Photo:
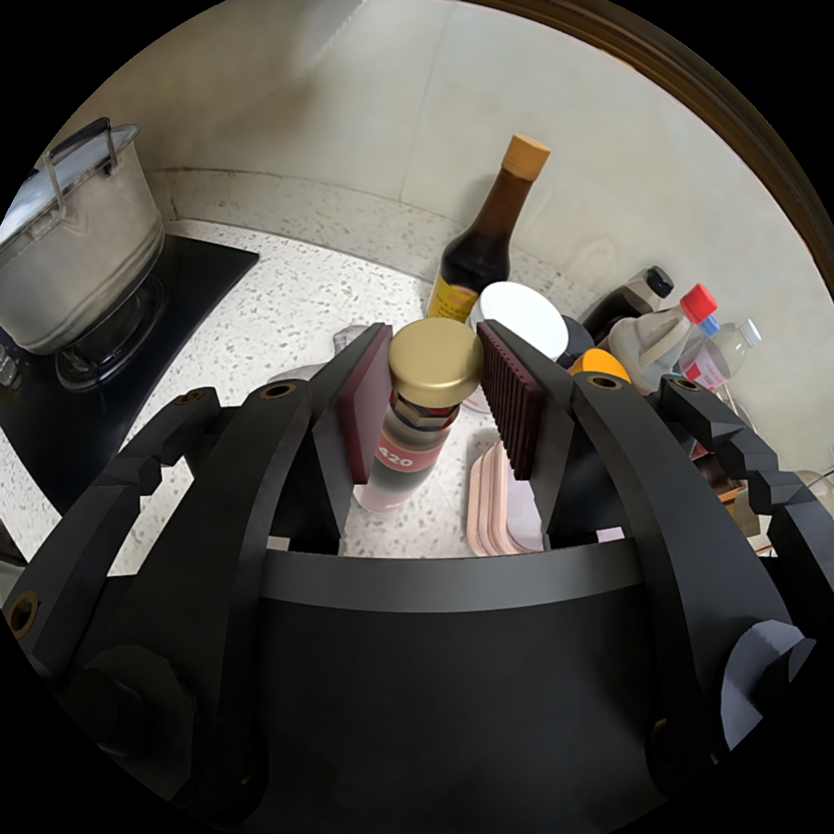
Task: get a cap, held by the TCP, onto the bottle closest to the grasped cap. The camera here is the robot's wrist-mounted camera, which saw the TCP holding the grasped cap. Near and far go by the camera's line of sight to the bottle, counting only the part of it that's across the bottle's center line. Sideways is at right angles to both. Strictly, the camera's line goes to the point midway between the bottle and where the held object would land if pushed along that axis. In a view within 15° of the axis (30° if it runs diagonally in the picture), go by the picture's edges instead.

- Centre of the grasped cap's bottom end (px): [436, 370]
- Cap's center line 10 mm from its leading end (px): [435, 351]
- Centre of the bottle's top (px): [430, 387]
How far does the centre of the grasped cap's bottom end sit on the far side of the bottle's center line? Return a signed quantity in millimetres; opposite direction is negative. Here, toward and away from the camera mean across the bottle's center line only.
2
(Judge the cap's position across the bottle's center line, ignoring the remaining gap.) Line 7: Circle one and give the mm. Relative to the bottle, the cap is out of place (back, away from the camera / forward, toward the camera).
Back, away from the camera, 2 mm
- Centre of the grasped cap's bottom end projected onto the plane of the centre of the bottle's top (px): [430, 382]
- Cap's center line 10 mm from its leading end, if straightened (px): [443, 354]
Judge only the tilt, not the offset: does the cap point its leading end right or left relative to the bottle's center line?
Right
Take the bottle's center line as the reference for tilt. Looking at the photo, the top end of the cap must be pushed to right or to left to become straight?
right
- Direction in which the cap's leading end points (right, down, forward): [0.06, 0.51, 0.86]
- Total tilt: 17 degrees
